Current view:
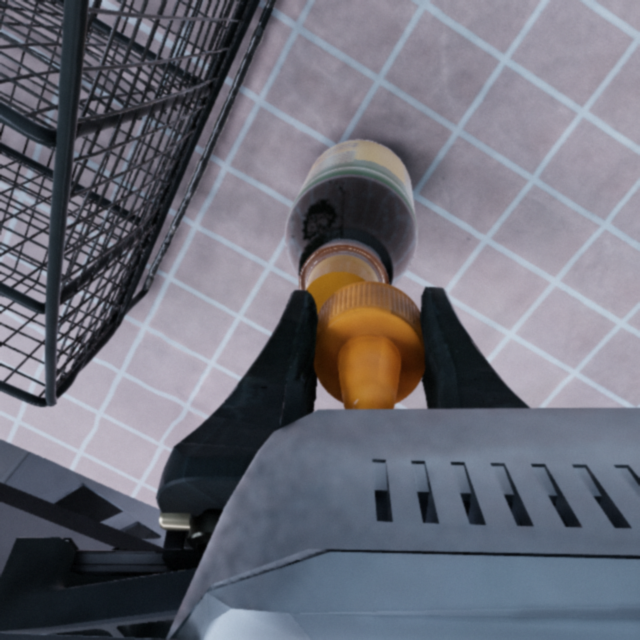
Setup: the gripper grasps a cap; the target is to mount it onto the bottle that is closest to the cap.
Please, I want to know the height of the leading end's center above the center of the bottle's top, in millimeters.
20.3 mm

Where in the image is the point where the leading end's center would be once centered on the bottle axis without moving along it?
(335, 337)

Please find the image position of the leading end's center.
(369, 332)

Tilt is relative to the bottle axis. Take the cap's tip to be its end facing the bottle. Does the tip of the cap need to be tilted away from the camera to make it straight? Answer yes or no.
no

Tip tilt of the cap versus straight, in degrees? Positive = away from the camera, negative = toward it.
+4°

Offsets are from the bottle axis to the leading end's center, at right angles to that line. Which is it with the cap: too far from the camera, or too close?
Too close to the camera, 2.9 mm.

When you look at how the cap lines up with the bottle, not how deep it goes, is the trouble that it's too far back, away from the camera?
No

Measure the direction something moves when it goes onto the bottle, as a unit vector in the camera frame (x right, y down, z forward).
[0.09, -0.44, 0.89]

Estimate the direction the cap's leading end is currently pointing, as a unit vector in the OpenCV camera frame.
[0.08, -0.37, 0.92]

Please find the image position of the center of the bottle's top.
(340, 308)

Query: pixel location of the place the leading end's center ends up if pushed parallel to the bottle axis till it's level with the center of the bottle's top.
(370, 303)

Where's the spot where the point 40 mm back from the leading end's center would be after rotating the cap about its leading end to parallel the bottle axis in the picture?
(365, 410)

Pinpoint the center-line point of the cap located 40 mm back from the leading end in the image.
(368, 399)
